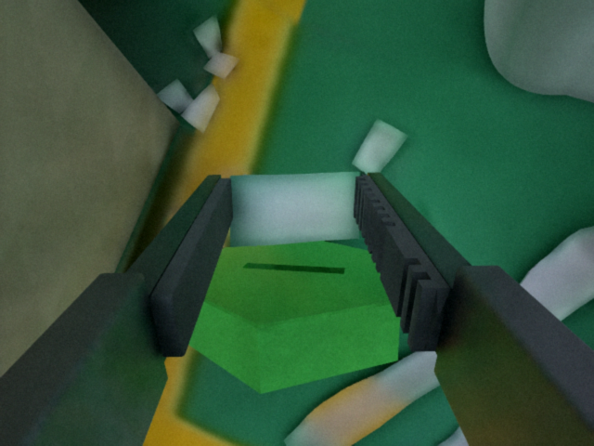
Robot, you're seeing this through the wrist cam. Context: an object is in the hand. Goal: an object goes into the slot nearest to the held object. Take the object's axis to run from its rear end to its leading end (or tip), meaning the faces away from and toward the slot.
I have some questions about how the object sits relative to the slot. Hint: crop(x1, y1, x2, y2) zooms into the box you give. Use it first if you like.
crop(170, 106, 510, 446)
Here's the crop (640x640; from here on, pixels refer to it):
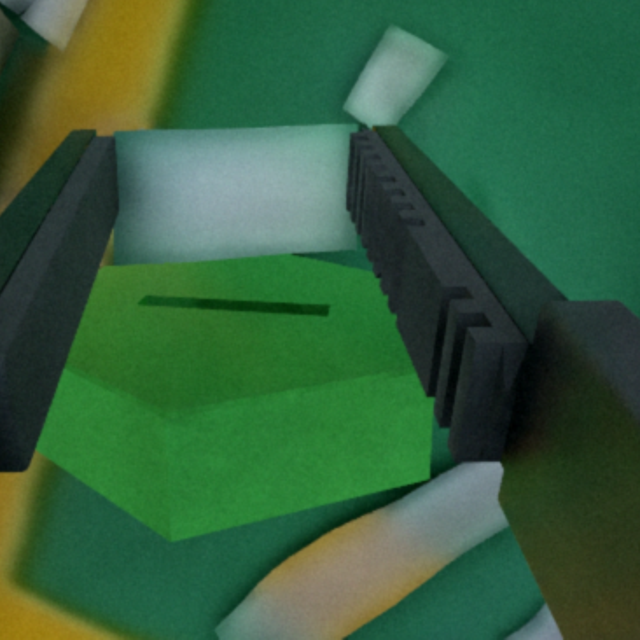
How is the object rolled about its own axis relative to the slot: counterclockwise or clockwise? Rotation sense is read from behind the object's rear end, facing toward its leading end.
counterclockwise
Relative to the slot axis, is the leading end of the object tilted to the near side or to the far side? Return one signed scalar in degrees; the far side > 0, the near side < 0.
-1
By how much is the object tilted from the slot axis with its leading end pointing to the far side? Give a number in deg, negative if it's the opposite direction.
-1
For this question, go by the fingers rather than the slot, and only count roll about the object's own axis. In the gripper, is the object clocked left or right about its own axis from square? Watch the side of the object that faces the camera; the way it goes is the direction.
right
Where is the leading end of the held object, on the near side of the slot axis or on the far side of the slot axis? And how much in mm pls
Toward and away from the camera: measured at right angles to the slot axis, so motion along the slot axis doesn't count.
near side, 32.5 mm
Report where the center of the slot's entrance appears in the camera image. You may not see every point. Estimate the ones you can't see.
(232, 305)
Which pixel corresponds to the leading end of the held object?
(235, 258)
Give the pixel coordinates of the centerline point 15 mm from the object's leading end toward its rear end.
(233, 164)
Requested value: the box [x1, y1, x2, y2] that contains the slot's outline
[135, 295, 330, 316]
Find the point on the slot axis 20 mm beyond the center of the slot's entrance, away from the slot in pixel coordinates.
(230, 214)
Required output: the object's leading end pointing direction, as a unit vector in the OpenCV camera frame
[0.03, 0.98, 0.20]
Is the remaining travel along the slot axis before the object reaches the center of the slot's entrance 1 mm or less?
no
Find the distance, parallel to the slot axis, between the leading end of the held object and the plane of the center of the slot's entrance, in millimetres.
19.9 mm
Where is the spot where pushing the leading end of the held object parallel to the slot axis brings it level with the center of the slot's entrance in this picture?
(238, 374)
